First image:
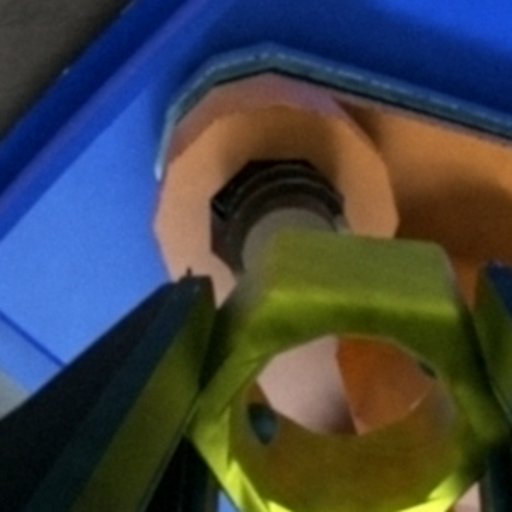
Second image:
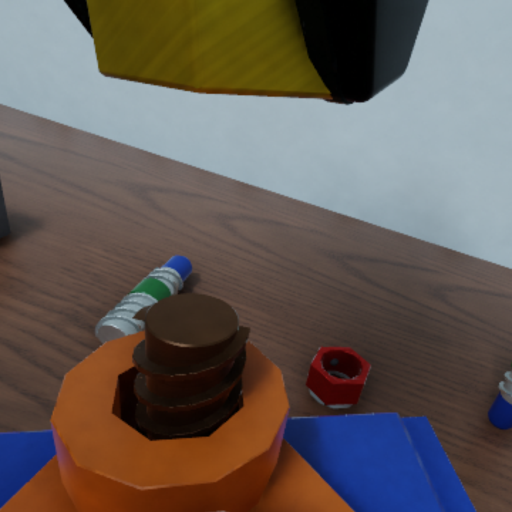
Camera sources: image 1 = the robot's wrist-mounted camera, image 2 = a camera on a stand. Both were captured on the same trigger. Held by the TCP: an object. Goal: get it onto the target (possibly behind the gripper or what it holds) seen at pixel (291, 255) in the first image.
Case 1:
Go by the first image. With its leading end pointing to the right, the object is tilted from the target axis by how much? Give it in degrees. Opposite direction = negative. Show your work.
Leading end at (345, 353)
10 mm back along its center line: (346, 401)
If it were straight, that would be at (360, 399)
The difference has a component of 14.5 px to the left
At about 9.61 px/mm, that's 14.5 / 9.61 = 1.5 mm
Its rear end leans asin(1.5 / 10) = 9° that way, so its leading end points to the right
=> 9

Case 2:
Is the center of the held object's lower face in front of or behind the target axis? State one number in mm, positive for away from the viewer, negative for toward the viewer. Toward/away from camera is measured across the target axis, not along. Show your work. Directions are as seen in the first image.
The first image: leading end at (345, 353), target at (291, 255)
The second image: leading end at (238, 84), target at (193, 316)
Let g be the gap along the axis, d the offset away from the first image's camera, and s the offset to the right in the first image
s ≈ 3.1 mm
In the first image it looks 12.3 mm out along the axis: 0.4 g + 0.92 d - 0.03 s = 12.3
In the second image it looks 32.3 mm out along the axis: 0.81 g - 0.53 d - 0.27 s = 32.3
Solving: g = 38.7 mm, d = -3.4 mm
=> -3.4
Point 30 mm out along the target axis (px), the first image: (316, 348)
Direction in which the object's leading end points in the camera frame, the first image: [-0.06, -0.41, 0.91]
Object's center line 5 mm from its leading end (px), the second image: (237, 41)
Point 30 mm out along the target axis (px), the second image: (202, 147)
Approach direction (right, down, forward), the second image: [-0.23, 0.82, 0.53]
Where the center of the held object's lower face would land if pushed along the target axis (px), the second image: (217, 312)
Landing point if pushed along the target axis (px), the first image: (305, 231)

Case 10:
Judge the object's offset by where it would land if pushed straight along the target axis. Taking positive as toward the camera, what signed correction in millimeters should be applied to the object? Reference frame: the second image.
+1.7 mm

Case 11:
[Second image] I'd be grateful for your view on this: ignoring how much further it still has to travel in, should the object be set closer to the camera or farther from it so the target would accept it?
closer
